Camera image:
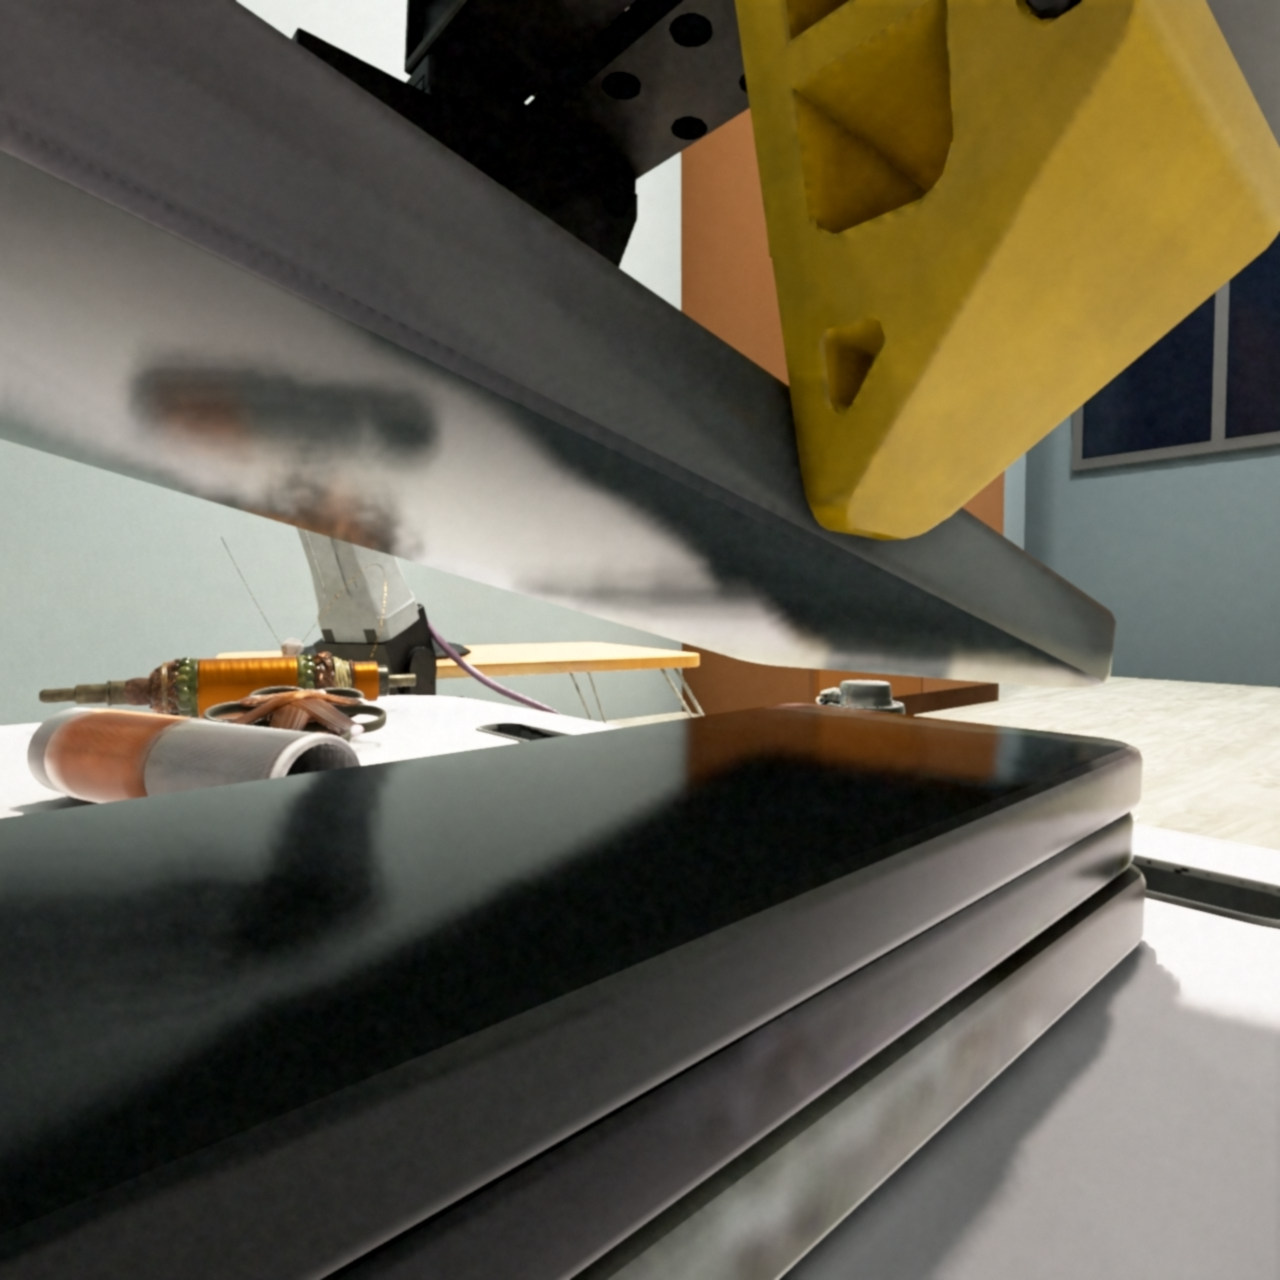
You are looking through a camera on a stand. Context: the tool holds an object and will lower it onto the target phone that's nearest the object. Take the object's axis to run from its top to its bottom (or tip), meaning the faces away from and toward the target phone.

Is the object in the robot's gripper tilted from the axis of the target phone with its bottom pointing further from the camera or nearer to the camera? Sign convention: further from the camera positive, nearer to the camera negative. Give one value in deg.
-9
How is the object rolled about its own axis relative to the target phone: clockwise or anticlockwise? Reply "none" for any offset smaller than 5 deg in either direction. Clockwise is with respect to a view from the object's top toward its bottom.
none
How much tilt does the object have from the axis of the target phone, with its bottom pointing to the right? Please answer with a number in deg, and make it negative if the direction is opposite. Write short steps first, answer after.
Bottom at (601,570)
10 mm back along its center line: (615,495)
If it were straight, that would be at (600,491)
The difference has a component of 14.7 px to the right
At about 7.82 px/mm, that's 14.7 / 7.82 = 1.9 mm
Its top leans asin(1.9 / 10) = 11° that way, so its bottom points to the left
So: -11
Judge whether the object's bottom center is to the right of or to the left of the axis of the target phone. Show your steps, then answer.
Bottom at (601,570), target phone at (650,779)
Gap along the axis ≈ 27.0 mm
Pushed straight on, it lands at (602,780)
Its miss has a component of 48.0 px to the left
Scale that way ≈ 7.73 px/mm
Offset = 48.0 / 7.73 = 6.2 mm
So: left
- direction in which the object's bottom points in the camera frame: [-0.18, 0.98, -0.11]
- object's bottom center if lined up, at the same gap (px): (649,570)
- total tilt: 14 deg
